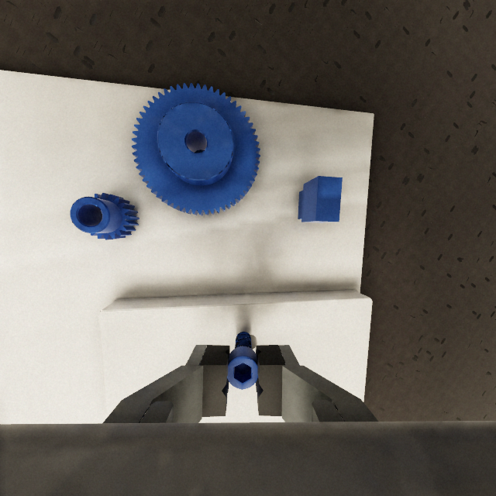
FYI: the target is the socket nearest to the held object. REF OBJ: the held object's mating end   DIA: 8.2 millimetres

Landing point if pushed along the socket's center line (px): [243, 336]
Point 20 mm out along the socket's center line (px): [256, 369]
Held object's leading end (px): [243, 338]
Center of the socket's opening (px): [249, 342]
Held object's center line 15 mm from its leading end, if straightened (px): [247, 358]
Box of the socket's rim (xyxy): [241, 334, 257, 350]
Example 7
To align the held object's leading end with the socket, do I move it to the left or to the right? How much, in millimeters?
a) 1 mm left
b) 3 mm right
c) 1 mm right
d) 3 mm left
b
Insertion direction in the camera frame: [-0.14, -0.10, 0.98]
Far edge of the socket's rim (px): [251, 349]
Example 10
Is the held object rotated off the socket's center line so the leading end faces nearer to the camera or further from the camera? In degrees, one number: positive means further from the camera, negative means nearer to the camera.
9
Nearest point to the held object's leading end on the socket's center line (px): [250, 344]
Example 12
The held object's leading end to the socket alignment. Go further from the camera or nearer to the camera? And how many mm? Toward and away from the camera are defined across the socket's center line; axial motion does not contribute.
Further, 4 mm
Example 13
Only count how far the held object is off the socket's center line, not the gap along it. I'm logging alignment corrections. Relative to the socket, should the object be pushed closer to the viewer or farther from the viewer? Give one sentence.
It should be pushed farther from the viewer.
